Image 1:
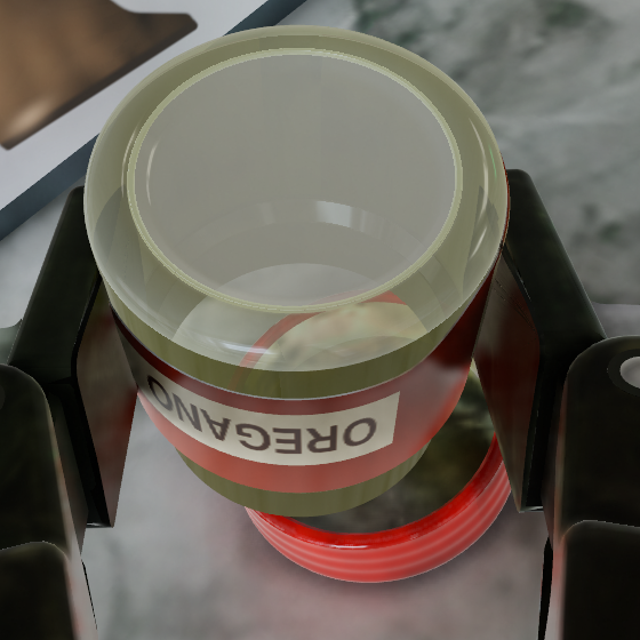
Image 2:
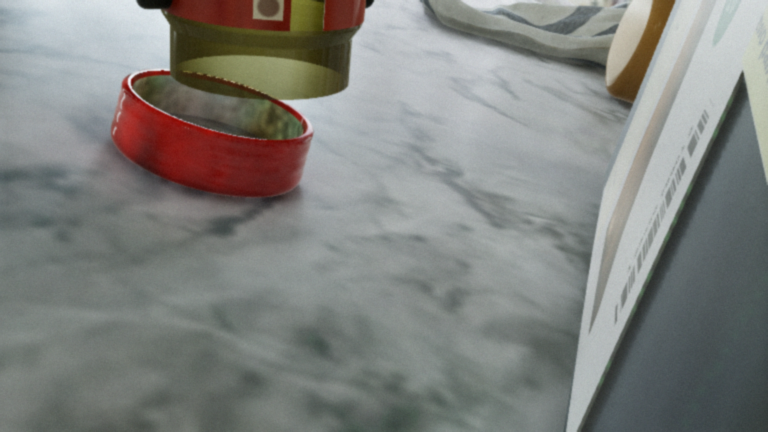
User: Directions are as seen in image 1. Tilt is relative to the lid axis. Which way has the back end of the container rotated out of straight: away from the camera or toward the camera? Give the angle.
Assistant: Toward the camera, 8°

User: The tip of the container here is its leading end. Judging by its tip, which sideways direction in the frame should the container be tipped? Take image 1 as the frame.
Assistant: Right

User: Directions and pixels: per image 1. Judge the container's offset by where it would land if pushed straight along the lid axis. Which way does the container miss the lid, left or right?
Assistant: left

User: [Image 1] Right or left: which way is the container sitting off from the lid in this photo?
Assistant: left

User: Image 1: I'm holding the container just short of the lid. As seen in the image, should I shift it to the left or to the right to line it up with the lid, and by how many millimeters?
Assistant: To the right, 7.1 mm

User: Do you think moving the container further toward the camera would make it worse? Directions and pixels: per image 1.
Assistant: No

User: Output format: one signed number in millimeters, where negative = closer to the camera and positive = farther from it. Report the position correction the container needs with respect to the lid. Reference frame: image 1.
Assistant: -2.4

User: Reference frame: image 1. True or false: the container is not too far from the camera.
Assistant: False
